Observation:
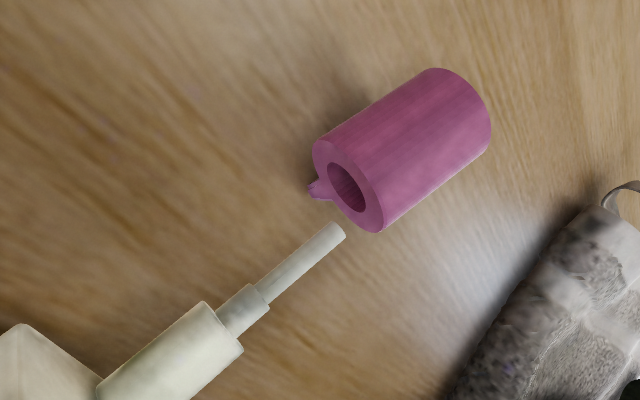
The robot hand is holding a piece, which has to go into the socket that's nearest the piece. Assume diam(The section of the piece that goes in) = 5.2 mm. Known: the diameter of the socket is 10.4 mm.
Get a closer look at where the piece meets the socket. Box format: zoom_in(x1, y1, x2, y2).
zoom_in(110, 30, 450, 370)
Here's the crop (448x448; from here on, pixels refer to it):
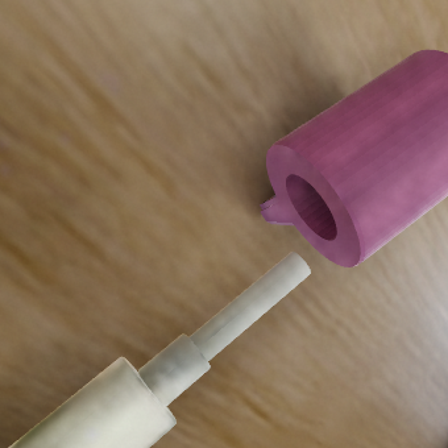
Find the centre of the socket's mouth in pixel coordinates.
(310, 207)
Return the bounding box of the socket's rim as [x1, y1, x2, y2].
[285, 174, 337, 240]
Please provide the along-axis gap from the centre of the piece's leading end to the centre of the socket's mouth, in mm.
5.8
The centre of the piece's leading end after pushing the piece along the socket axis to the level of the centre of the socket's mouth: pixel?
(335, 237)
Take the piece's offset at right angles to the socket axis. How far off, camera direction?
1.0 mm too close to the camera.
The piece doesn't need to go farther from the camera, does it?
Yes, it does.
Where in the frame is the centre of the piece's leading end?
(300, 262)
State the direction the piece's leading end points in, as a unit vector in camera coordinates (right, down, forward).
[0.75, -0.60, 0.29]
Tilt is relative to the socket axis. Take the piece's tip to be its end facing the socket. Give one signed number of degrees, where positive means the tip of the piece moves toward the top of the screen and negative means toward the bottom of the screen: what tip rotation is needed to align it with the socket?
-3
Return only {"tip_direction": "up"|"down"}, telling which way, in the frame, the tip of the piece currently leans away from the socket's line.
{"tip_direction": "up"}
